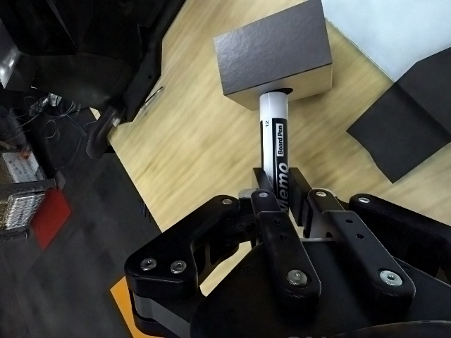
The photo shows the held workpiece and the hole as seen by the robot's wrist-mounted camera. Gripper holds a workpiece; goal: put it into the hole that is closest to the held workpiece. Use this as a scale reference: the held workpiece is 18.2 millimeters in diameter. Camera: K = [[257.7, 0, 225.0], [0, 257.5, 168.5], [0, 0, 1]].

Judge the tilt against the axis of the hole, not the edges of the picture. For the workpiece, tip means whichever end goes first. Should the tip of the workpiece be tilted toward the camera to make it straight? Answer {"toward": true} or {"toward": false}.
{"toward": true}
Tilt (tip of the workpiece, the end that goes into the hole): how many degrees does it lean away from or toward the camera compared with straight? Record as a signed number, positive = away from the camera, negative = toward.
7°
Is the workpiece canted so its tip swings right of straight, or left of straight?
Right
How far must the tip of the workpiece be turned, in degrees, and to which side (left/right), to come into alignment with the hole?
8 degrees, left
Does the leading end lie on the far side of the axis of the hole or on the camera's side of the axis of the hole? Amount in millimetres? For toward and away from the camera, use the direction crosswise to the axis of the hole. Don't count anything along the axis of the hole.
Hard to tell from this view: somewhere between 14.0 mm to the camera's side and 2.0 mm to the camera's side. I'd look again from closer, or from another side.
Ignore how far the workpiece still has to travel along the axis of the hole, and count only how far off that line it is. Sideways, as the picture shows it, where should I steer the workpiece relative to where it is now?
Further right
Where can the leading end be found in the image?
(273, 96)
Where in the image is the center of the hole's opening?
(276, 94)
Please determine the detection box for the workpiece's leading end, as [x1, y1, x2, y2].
[259, 91, 287, 101]
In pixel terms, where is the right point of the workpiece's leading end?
(287, 95)
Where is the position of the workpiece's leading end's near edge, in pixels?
(272, 91)
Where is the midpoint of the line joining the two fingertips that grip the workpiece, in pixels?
(274, 180)
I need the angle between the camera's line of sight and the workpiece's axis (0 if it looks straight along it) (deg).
69°
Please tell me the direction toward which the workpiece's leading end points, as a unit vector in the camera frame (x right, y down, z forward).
[0.00, -1.00, 0.10]
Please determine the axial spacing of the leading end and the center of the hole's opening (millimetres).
2.3 mm
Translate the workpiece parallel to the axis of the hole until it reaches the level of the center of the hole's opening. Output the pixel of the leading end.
(272, 93)
